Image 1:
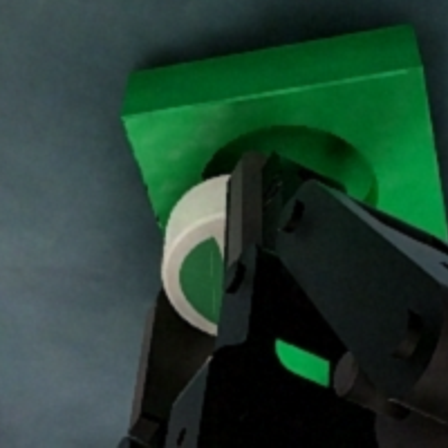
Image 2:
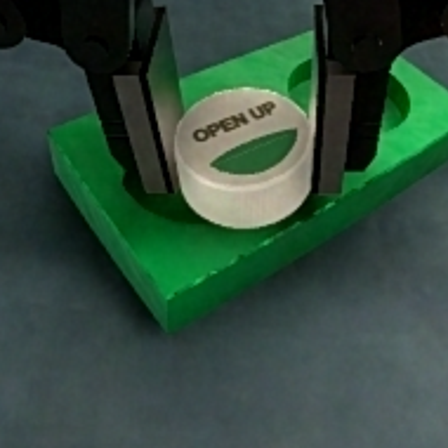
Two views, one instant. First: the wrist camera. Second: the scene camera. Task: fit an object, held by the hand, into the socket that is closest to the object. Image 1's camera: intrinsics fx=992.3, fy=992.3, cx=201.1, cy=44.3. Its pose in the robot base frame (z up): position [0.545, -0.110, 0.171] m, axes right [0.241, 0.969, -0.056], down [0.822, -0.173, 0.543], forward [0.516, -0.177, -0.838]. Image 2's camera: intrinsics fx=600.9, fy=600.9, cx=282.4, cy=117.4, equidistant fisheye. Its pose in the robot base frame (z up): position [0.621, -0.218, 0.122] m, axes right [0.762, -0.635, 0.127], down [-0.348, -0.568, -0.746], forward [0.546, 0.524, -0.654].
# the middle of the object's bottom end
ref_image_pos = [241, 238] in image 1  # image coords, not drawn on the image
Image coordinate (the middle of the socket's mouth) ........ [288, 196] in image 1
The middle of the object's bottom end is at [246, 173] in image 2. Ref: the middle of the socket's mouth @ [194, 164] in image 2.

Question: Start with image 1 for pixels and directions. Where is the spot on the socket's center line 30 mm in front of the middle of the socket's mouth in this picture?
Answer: [291, 307]
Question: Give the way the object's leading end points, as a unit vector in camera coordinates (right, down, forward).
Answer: [0.06, -0.41, 0.91]
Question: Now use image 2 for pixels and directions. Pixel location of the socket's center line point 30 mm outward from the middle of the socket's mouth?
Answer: [198, 65]
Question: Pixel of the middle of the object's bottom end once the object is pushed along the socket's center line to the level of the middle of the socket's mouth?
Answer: [245, 181]
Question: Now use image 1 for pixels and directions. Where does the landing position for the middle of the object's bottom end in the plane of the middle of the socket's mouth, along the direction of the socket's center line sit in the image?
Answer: [241, 229]
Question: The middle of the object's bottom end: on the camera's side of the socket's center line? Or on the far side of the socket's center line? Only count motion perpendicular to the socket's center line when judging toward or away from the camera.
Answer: far side
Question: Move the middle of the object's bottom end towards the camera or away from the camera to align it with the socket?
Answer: towards
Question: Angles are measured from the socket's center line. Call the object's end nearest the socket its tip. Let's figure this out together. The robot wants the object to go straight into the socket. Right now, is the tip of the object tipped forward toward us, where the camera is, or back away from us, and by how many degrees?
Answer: Back away from us, 9.0 degrees.
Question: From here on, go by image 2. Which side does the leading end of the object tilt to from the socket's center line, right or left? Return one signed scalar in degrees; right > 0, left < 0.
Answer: 8.1
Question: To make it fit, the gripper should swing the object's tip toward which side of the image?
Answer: Left
